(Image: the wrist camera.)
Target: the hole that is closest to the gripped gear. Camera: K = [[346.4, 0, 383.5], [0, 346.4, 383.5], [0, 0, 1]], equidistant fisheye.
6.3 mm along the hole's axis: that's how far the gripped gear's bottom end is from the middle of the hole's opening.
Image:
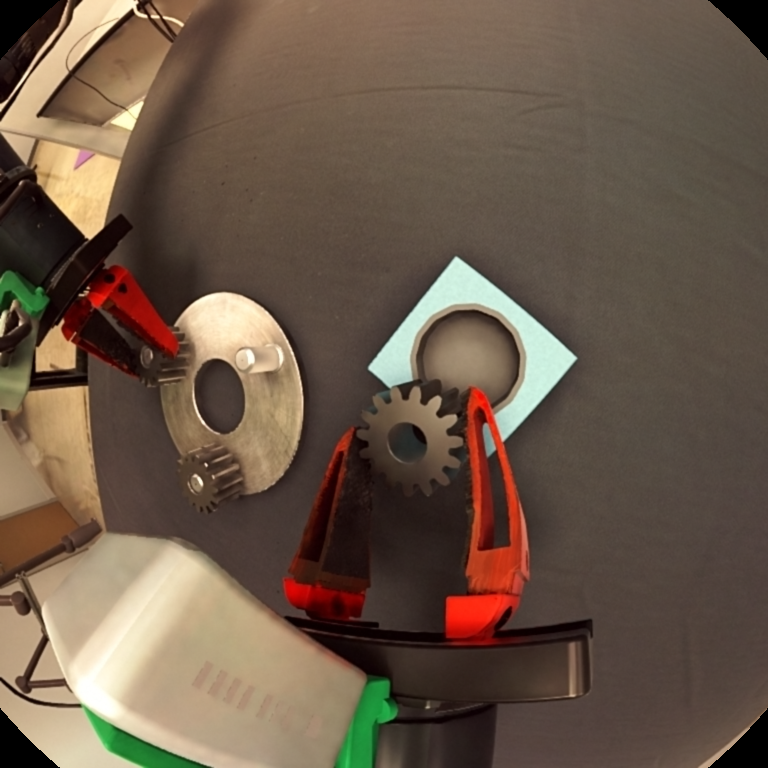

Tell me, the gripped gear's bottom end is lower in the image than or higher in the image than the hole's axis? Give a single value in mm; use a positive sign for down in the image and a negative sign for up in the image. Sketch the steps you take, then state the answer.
Leading end at (429, 427), hole at (467, 362)
Gap along the axis ≈ 6.3 mm
Pushed straight in, it lands at (431, 424)
Its miss has a component of 64.0 px down in the image
Scale that way ≈ 2.3 px/mm
Offset = 64.0 / 2.3 = 27.8 mm
=> 27.8

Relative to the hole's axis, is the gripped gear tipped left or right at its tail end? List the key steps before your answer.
Leading end at (429, 427)
20 mm back along its center line: (411, 439)
If it were straight, that would be at (418, 440)
The difference has a component of 7.1 px left
At about 2.63 px/mm, that's 7.1 / 2.63 = 2.7 mm
Its tail end leans asin(2.7 / 20) = 8° that way, so its leading end points right
=> left

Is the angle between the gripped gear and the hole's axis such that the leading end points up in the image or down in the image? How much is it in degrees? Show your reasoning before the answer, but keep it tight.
Leading end at (429, 427)
20 mm back along its center line: (411, 439)
If it were straight, that would be at (418, 440)
The difference has a component of 0.4 px down in the image
At about 2.59 px/mm, that's 0.4 / 2.59 = 0.2 mm
Its tail end leans asin(0.2 / 20) = 1° that way, so its leading end points up in the image
=> 1° up
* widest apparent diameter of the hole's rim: 105 px
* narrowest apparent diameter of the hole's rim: 103 px
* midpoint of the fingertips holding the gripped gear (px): (410, 408)
